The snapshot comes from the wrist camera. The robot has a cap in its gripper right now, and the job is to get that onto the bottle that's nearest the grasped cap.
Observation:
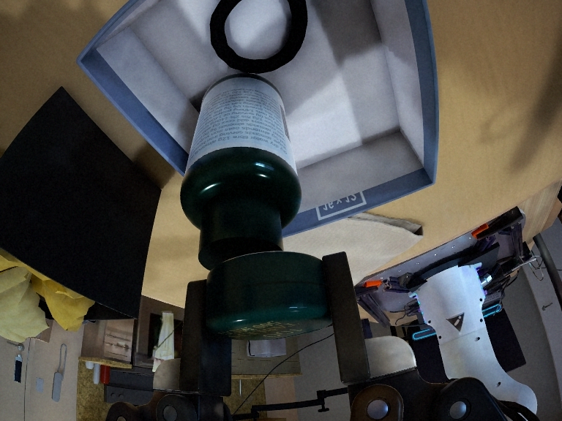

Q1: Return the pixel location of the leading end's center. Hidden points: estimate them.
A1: [267, 277]
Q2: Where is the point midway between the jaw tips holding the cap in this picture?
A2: [271, 278]
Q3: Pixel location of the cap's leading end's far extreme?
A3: [266, 295]
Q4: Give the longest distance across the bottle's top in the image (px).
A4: 87
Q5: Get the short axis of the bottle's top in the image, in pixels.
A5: 40
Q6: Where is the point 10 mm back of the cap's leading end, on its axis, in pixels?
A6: [270, 306]
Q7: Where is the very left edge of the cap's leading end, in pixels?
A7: [207, 280]
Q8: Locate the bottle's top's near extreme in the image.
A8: [238, 236]
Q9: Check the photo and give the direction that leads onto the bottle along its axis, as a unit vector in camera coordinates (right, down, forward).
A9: [-0.09, -0.79, 0.61]
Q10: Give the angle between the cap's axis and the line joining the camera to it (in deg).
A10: 69
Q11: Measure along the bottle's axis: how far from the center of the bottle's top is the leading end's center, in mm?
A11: 9.2 mm
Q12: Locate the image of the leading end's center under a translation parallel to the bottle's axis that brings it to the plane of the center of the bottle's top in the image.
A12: [265, 253]
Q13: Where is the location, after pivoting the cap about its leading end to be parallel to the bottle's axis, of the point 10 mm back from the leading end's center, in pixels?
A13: [269, 306]
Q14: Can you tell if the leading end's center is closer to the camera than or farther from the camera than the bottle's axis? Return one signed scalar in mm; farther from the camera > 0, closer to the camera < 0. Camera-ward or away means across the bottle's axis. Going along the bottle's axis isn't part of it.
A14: -4.2
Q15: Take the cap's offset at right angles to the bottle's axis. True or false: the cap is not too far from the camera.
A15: True
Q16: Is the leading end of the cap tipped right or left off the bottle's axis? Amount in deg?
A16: 1° left
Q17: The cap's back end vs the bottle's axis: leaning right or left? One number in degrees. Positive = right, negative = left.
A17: 1
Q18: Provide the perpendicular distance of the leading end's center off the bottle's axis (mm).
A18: 9.6
